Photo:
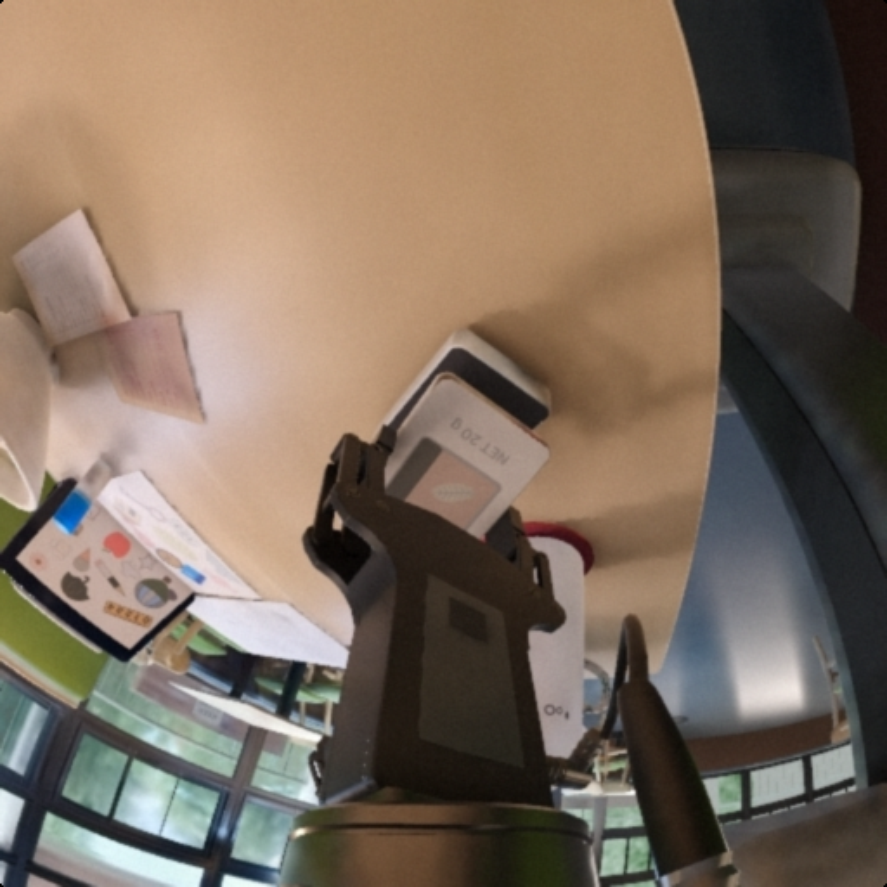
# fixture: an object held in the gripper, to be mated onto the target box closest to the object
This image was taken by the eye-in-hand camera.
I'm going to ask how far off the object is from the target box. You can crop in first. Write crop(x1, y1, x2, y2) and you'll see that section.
crop(210, 250, 620, 660)
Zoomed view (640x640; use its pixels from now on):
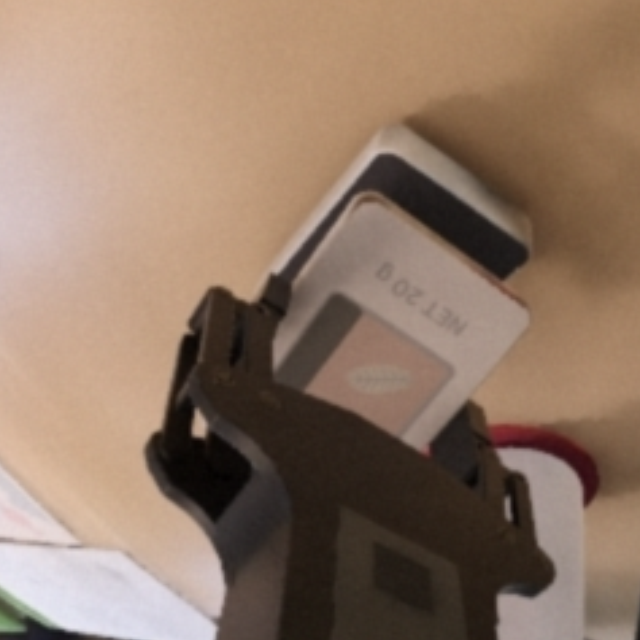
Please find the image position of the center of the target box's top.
[378, 286]
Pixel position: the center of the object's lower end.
[362, 361]
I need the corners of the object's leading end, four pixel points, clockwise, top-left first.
[364, 182], [533, 304], [360, 505], [201, 412]
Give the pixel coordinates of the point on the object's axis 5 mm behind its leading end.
[362, 368]
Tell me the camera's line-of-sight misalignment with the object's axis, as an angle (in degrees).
25°
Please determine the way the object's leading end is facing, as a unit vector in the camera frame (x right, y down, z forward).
[-0.02, -0.35, 0.94]
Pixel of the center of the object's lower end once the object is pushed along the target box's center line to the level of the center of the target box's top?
[375, 299]
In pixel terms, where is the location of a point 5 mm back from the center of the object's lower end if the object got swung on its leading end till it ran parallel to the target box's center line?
[359, 373]
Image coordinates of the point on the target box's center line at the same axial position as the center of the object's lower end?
[365, 347]
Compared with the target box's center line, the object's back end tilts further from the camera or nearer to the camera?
Nearer
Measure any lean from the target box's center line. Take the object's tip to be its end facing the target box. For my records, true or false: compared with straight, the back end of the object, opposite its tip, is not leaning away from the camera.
True
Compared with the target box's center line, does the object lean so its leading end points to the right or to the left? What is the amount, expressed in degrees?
Left, 6°
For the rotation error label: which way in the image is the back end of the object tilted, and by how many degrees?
Right, 6°
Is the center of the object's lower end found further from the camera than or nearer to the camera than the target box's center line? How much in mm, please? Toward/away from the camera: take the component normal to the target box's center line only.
Further, 6.2 mm
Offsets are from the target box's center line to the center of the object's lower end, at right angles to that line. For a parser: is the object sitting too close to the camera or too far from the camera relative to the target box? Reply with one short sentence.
It is too far from the camera.
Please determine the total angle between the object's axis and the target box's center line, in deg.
24°
